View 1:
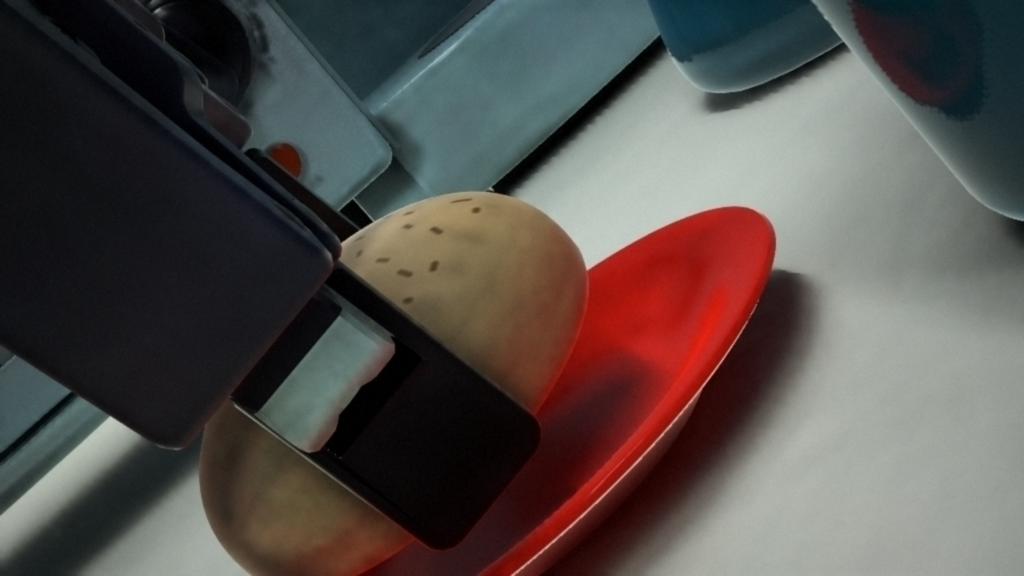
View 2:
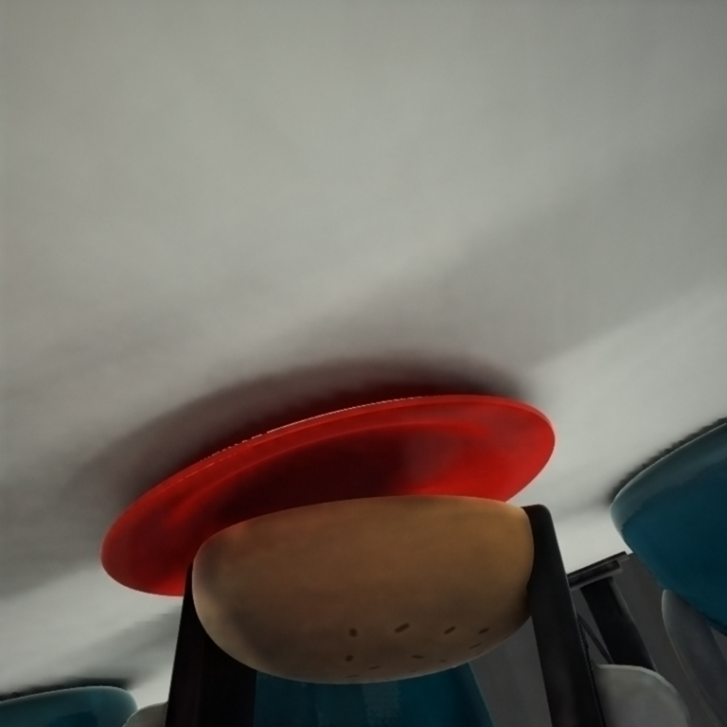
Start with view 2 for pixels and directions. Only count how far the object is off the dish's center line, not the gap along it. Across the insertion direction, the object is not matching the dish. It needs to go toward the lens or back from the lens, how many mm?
Back from the lens, 7.6 mm.
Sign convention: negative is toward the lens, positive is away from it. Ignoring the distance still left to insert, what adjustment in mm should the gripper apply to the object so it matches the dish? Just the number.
7.6
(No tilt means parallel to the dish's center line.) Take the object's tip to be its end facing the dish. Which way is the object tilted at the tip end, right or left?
Right
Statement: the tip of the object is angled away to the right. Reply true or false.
true
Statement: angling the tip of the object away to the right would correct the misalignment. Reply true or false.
false
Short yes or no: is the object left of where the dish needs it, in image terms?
No
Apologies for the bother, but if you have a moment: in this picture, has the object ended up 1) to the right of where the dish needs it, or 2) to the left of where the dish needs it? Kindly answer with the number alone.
1
